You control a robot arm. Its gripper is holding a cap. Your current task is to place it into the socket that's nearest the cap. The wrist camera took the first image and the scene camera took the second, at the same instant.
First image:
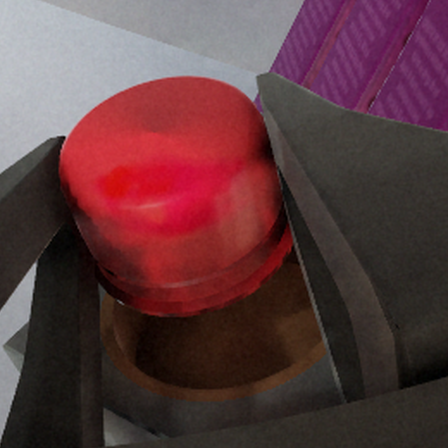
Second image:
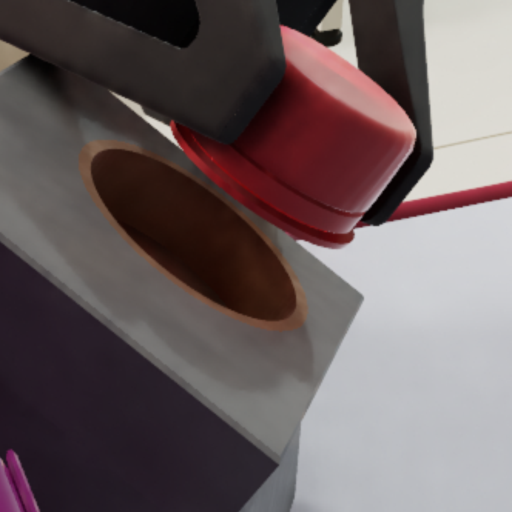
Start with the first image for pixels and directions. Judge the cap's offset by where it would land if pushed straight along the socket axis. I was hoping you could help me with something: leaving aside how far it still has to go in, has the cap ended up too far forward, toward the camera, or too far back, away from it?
back
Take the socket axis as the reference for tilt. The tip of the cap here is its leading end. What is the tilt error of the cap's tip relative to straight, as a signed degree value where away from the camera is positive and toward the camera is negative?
+4.1°
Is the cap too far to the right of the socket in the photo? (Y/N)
N
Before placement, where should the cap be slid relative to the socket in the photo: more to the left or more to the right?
It should be slid more to the right.
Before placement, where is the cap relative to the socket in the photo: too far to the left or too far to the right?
It's too far to the left.
